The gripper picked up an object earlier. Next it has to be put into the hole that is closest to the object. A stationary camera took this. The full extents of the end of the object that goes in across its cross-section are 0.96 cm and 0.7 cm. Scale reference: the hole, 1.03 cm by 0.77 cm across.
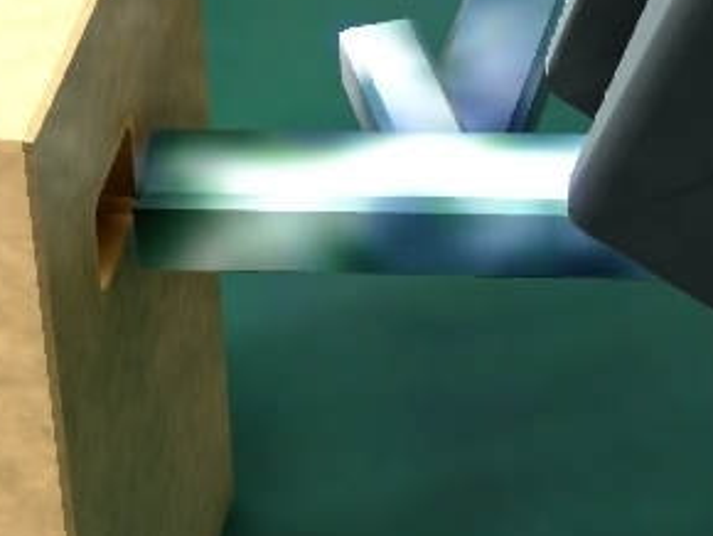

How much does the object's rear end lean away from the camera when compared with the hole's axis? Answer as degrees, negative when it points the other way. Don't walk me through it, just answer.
0
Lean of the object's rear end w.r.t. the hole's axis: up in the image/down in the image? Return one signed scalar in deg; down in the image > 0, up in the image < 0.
-2
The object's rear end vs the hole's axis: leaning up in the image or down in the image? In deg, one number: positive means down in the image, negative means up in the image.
-2
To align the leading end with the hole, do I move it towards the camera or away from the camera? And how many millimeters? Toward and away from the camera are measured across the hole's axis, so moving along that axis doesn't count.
5.0 mm towards
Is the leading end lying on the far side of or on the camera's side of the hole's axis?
far side
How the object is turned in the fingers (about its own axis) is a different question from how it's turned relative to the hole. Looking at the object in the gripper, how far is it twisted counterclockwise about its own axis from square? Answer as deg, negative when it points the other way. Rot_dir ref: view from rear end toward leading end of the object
-6
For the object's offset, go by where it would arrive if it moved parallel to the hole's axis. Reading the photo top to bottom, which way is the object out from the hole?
Toward the top
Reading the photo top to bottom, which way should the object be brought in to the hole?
Toward the bottom
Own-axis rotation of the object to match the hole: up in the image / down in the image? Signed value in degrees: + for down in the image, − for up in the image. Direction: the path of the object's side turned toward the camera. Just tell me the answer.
-1
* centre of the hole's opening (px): [116, 208]
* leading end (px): [142, 198]
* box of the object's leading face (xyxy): [124, 121, 159, 276]
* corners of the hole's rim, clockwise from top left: [129, 120], [137, 208], [102, 297], [93, 208]
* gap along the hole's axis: 0.7 mm
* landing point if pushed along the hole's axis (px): [133, 197]
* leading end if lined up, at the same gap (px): [125, 209]
